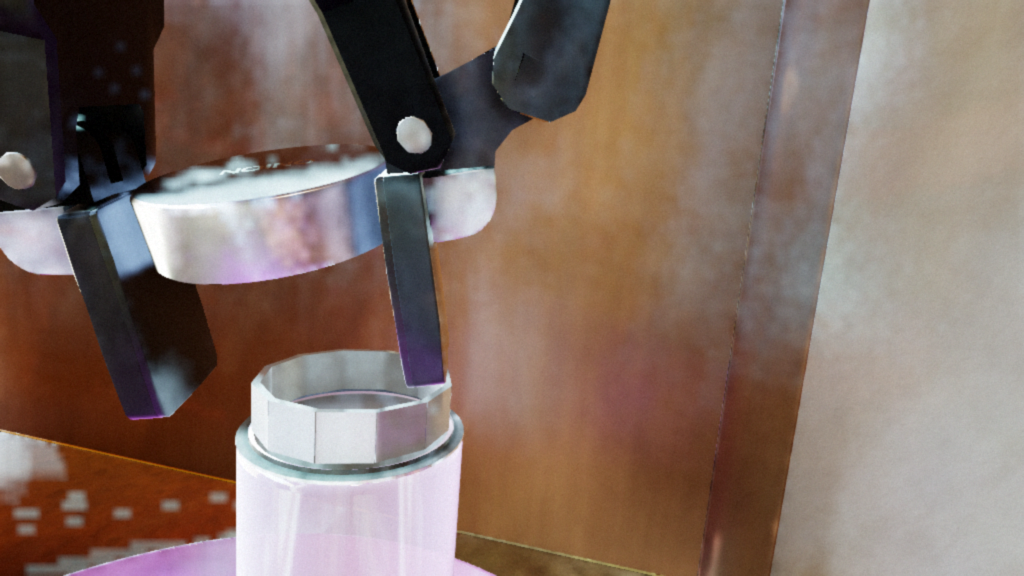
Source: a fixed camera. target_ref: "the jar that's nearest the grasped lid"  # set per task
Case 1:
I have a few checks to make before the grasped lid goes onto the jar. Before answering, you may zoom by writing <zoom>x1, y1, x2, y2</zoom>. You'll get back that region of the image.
<zoom>20, 36, 560, 576</zoom>
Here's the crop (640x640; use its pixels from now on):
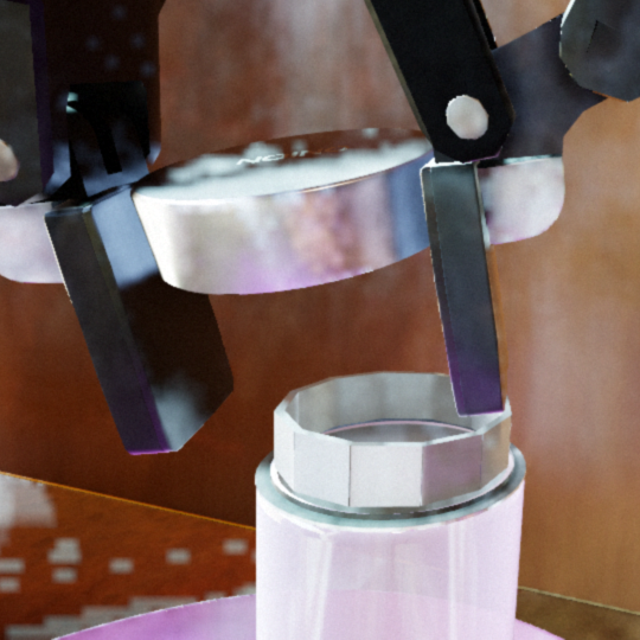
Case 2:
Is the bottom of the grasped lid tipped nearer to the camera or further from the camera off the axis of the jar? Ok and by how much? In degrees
Further, 12 deg
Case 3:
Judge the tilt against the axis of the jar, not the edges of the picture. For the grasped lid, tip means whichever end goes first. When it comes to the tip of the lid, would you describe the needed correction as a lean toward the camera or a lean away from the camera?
Toward
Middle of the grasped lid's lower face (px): (316, 236)
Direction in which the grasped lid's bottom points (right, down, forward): [0.08, 0.90, 0.42]
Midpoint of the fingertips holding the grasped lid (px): (345, 410)
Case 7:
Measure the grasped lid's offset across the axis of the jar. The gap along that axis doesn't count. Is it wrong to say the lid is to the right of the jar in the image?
Yes
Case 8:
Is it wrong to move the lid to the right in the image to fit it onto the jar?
No
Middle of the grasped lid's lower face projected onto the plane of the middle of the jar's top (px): (314, 399)
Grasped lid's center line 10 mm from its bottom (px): (300, 174)
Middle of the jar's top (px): (398, 402)
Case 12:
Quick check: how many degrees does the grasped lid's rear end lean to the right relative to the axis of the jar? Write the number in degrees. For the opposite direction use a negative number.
-13
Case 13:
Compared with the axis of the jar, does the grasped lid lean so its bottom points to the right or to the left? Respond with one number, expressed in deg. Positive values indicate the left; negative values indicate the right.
-13
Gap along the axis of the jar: 27 mm
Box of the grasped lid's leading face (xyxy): [160, 195, 455, 295]
